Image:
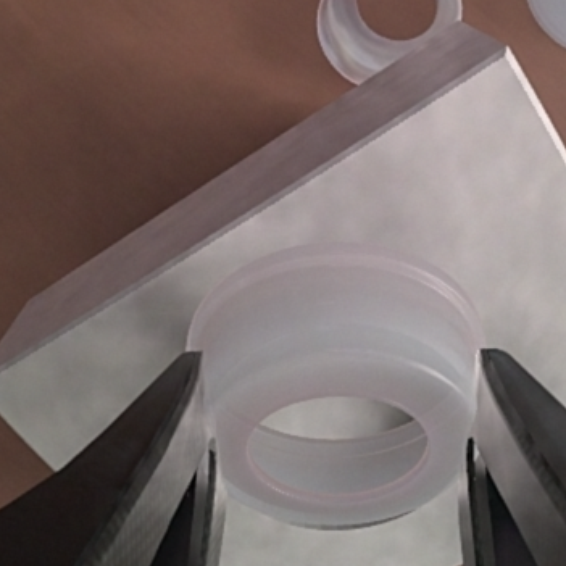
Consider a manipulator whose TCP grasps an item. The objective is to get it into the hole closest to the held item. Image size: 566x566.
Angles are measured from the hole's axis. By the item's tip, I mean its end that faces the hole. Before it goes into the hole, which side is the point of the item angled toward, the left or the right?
It's angled toward the right.
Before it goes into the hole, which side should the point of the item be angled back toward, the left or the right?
It should be angled back toward the left.
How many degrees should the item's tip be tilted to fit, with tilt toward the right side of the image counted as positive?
-2°
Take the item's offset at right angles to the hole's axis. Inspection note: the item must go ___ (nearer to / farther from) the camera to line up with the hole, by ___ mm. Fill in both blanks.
Farther from, 20.9 mm
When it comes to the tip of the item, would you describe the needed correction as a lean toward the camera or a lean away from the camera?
Away
